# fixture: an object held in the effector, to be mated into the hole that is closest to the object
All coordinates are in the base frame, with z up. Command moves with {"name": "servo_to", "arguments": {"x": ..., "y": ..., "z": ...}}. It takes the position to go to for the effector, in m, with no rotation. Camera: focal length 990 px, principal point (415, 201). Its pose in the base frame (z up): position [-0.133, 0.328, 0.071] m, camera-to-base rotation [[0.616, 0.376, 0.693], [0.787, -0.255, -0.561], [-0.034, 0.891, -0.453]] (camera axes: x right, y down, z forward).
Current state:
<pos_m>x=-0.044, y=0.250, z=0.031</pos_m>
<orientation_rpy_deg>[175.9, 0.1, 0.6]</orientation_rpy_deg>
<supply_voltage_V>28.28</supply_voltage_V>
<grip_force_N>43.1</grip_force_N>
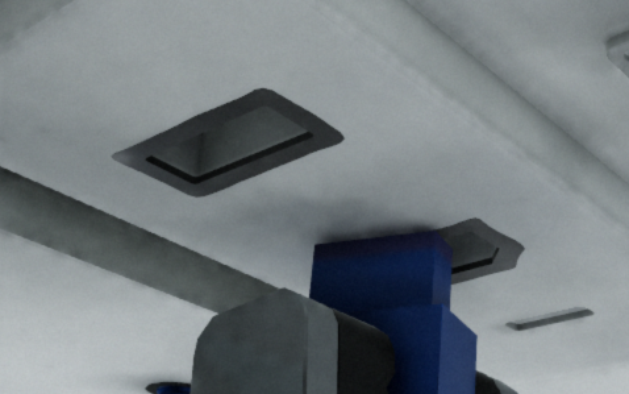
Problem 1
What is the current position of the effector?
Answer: x=-0.044, y=0.250, z=0.031
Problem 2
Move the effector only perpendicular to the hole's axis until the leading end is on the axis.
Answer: {"name": "servo_to", "arguments": {"x": -0.037, "y": 0.252, "z": 0.031}}
